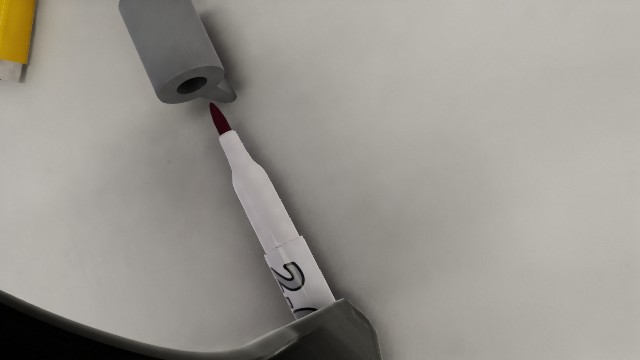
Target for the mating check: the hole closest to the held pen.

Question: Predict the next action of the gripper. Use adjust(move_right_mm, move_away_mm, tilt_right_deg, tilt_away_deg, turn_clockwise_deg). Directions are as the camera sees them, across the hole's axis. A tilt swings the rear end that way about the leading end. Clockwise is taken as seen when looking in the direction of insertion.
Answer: adjust(-2.4, -0.5, -2, -4, 0)
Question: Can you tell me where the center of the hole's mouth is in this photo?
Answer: (191, 85)
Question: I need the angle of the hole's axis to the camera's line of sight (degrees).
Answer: 66
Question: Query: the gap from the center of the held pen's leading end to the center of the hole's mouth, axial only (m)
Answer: 0.0059
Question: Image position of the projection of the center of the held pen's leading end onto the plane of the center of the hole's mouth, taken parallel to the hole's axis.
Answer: (201, 82)
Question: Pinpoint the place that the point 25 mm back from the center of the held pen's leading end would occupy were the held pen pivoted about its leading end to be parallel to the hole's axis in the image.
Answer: (251, 190)
